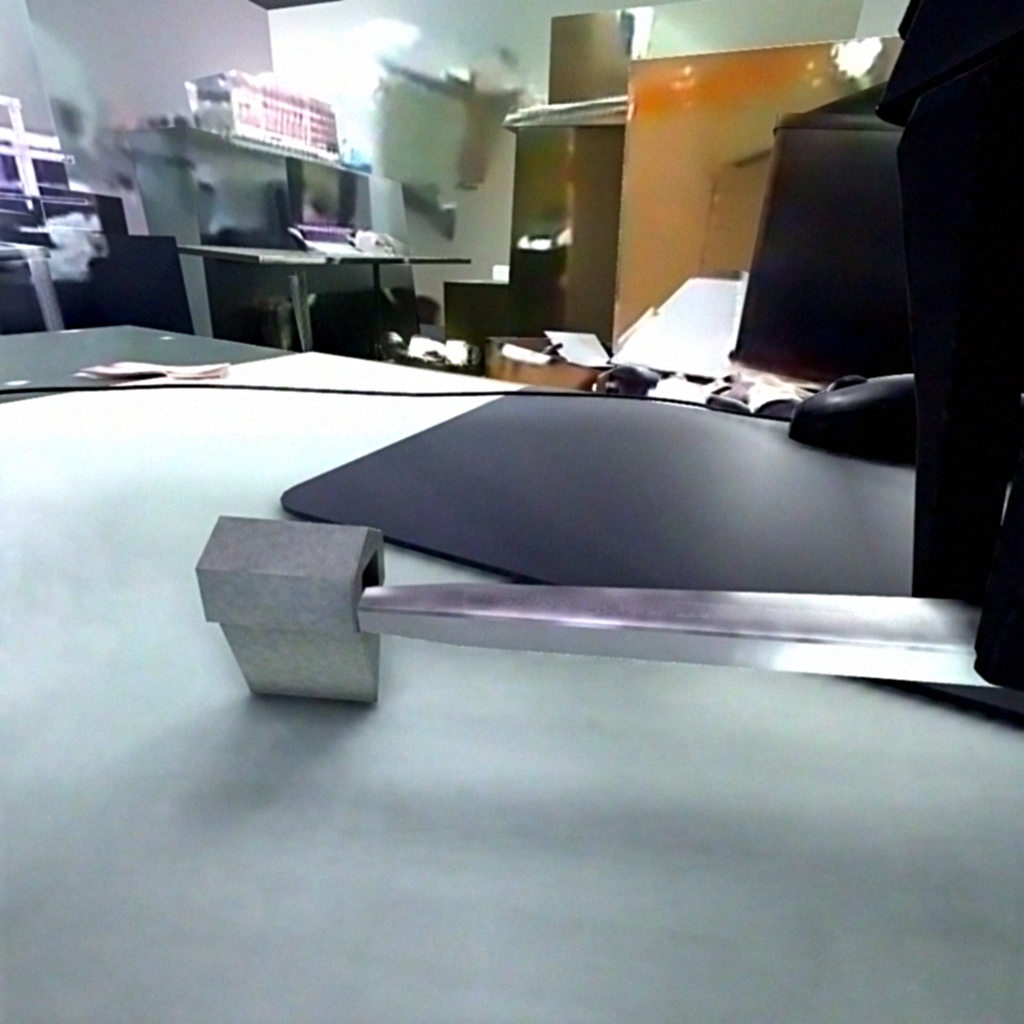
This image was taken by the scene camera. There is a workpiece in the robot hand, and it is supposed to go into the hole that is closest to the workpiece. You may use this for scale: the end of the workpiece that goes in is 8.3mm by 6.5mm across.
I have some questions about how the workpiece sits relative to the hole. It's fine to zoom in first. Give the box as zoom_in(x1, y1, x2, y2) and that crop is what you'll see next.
zoom_in(260, 520, 520, 780)
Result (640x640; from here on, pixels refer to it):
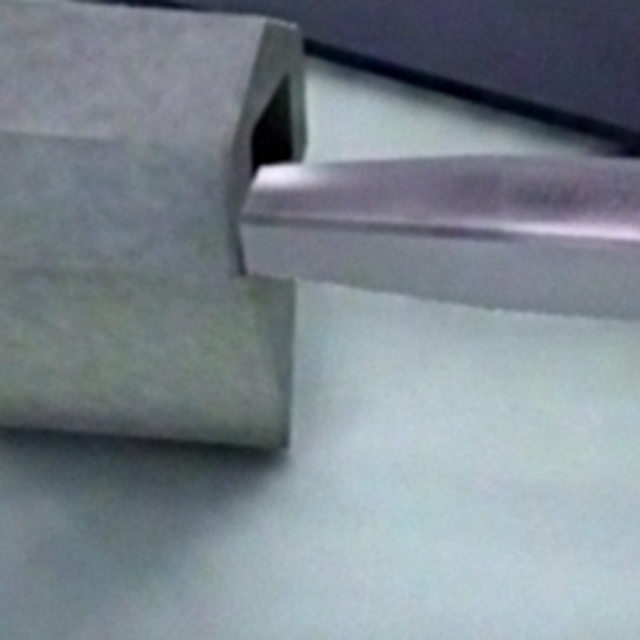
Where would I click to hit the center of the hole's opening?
x=273, y=145
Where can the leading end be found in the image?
x=253, y=218
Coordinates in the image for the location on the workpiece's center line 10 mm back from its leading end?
x=407, y=226
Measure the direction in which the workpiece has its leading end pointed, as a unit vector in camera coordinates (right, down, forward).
[-1.00, -0.05, 0.03]
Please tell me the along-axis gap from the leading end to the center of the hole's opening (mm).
1 mm
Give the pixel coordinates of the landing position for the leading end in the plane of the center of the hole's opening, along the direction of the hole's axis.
x=239, y=216
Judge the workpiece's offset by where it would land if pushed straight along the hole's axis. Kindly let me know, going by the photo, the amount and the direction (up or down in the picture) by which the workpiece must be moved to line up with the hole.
Up, 5 mm
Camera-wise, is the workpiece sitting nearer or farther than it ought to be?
nearer
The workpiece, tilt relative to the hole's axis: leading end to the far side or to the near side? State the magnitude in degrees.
Far side, 1°
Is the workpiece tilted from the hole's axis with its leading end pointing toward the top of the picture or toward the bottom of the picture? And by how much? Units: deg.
Down, 1°
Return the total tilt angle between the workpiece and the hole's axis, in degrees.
2°
